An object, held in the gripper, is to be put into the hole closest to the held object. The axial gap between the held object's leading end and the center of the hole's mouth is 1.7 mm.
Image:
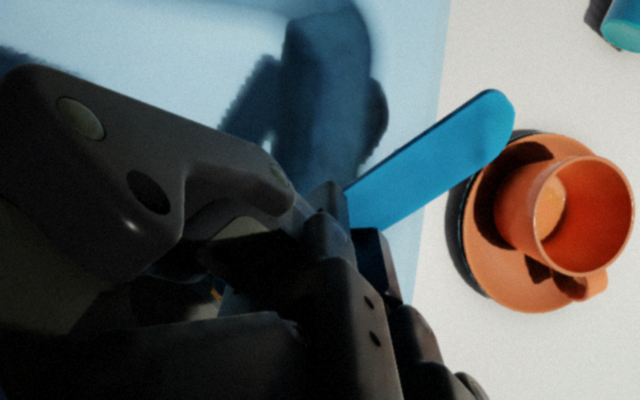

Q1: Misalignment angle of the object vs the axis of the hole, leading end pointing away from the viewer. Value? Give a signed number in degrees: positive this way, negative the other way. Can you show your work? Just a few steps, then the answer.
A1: If it were straight, the object would be seen about 54° from end-on
It's seen about 50° from end-on
Its tail end leans 54 - 50 = 4° toward the viewer, so its leading end points away from the viewer
So: 4
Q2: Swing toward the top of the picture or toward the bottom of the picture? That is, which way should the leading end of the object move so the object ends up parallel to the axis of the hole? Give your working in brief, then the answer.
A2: Leading end at (224, 295)
50 mm back along its center line: (341, 218)
If it were straight, that would be at (335, 202)
The difference has a component of 16.5 px toward the bottom of the picture
At about 3.52 px/mm, that's 16.5 / 3.52 = 4.7 mm
Its tail end leans asin(4.7 / 50) = 5° that way, so its leading end points toward the top of the picture
So: Down
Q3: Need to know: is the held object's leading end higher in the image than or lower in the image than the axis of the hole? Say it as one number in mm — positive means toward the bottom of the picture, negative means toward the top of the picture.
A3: -4.0
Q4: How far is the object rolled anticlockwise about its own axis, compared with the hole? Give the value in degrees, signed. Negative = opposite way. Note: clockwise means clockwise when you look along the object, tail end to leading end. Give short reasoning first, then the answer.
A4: Across its leading end, its midline runs from (211, 286) to (237, 305)
Matched to the hole, that would run from (212, 284) to (236, 306)
So it's rolled about 7° anticlockwise
So: 7
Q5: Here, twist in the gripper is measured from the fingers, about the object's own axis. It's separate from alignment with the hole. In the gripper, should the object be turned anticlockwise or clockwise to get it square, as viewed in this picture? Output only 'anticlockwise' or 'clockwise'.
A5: clockwise
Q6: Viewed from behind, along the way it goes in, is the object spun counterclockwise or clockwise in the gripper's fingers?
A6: counterclockwise
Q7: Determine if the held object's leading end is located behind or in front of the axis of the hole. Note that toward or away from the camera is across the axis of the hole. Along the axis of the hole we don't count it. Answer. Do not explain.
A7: In front
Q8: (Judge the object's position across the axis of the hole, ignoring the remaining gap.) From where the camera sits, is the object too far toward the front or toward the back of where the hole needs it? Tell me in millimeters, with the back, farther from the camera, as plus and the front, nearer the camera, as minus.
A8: -2.3 mm
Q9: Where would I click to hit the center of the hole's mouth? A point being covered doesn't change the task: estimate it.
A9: (232, 305)
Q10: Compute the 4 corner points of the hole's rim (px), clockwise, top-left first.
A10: (214, 284), (253, 316), (250, 325), (210, 293)
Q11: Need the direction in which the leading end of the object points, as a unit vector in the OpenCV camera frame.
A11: [-0.74, 0.51, 0.44]
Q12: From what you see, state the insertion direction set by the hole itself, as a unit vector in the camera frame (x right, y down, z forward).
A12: [-0.70, 0.60, 0.38]
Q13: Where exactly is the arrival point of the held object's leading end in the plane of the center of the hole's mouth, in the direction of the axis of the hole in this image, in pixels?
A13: (221, 298)
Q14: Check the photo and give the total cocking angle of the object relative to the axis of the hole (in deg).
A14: 7
